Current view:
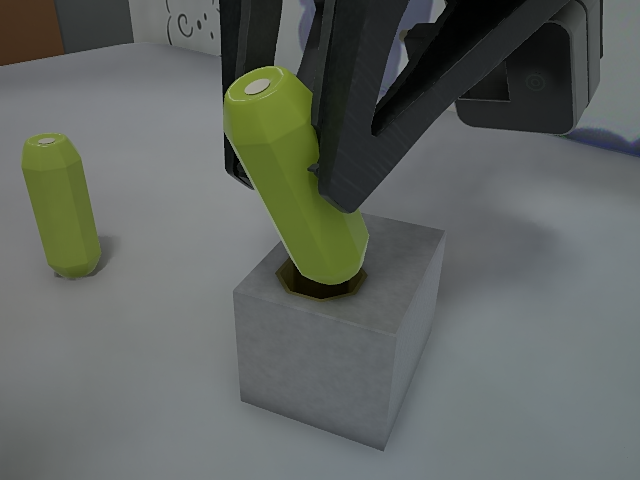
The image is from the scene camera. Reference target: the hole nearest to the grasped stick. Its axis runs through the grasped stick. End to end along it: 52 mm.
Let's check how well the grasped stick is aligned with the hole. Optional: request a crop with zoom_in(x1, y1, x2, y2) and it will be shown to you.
zoom_in(170, 0, 530, 360)
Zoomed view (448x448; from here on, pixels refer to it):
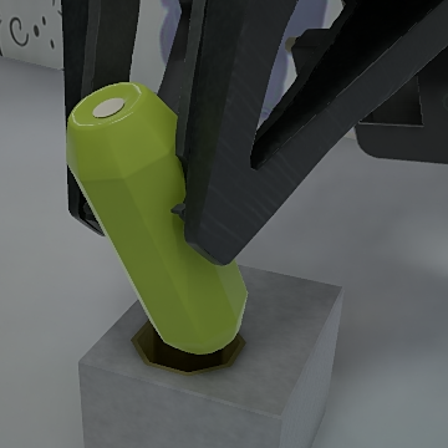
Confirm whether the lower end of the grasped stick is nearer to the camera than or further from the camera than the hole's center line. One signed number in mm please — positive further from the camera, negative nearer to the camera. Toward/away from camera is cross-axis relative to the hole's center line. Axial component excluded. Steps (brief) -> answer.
Bottom at (208, 330), hole at (188, 341)
Gap along the axis ≈ 5.1 mm
Pushed straight in, it lands at (207, 350)
Its miss has a component of 9.0 px nearer to the camera
Scale that way ≈ 2.77 px/mm
Offset = 9.0 / 2.77 = 3.2 mm
Answer: -3.2
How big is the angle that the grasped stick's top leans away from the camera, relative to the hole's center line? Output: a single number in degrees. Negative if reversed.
-13
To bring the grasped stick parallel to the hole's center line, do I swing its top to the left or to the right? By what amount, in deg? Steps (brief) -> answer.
Bottom at (208, 330)
50 mm back along its center line: (112, 116)
If it were straight, that would be at (219, 75)
The difference has a component of 103.2 px to the left
At about 6.29 px/mm, that's 103.2 / 6.29 = 16.4 mm
Its top leans asin(16.4 / 50) = 19° that way, so its bottom points to the right
Answer: 19° right
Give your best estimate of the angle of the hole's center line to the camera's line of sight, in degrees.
56
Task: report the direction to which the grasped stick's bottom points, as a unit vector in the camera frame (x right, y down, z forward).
[0.32, 0.69, 0.65]
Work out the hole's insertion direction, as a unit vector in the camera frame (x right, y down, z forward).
[-0.02, 0.86, 0.51]
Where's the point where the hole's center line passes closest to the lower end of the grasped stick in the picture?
(188, 320)
